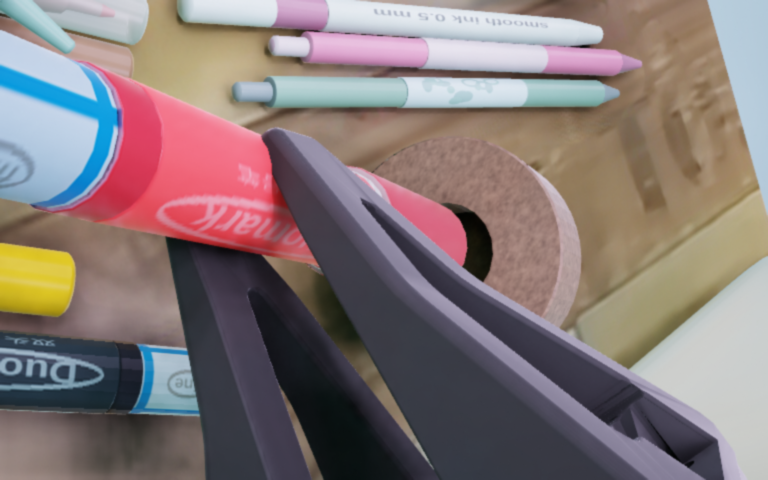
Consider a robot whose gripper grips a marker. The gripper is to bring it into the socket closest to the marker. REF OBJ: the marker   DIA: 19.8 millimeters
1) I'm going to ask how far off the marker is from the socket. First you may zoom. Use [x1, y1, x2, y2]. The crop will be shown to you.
[330, 170, 530, 370]
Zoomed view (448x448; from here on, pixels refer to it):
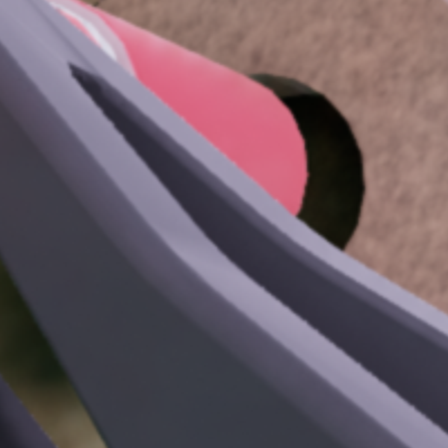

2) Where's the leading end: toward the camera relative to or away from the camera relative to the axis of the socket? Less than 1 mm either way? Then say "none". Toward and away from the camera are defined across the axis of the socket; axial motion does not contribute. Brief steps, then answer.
Leading end at (212, 173), socket at (254, 186)
Gap along the axis ≈ 22.1 mm
Pushed straight in, it lands at (285, 195)
Its miss has a component of 32.5 px toward the camera
Scale that way ≈ 8.7 px/mm
Offset = 32.5 / 8.7 = 3.7 mm
Answer: Toward

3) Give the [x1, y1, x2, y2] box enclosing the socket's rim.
[149, 74, 364, 300]

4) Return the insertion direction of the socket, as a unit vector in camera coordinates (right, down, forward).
[0.40, 0.12, 0.91]

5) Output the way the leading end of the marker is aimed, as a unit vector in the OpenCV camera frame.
[0.38, 0.11, 0.92]

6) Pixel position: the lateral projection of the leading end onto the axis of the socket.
(178, 163)
